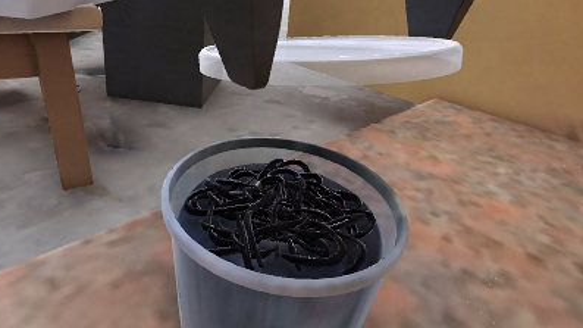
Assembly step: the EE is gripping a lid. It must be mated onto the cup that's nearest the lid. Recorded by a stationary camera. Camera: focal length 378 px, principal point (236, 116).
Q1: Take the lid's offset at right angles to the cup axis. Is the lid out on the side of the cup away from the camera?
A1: Yes

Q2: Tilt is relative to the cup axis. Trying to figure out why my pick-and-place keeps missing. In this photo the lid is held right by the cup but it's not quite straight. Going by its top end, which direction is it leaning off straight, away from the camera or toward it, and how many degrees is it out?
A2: Away from the camera, 7.1°

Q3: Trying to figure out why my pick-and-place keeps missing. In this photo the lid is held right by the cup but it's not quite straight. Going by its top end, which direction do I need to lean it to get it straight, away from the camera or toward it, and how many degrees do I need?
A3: Toward the camera, 7.1°

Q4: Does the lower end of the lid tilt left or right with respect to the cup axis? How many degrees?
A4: 8.0° right

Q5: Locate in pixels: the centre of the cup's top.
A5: (282, 189)

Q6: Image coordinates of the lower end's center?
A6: (321, 63)

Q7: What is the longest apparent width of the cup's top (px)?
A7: 251

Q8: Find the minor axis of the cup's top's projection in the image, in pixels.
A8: 147

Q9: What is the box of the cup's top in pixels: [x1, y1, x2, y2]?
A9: [161, 135, 409, 287]

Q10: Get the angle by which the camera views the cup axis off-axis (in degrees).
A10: 56.4

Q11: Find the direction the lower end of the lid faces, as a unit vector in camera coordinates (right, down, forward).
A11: [0.04, 0.97, 0.26]

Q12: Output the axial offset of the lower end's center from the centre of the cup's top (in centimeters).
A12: 3.81

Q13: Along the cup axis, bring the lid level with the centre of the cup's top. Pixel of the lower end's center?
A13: (305, 161)
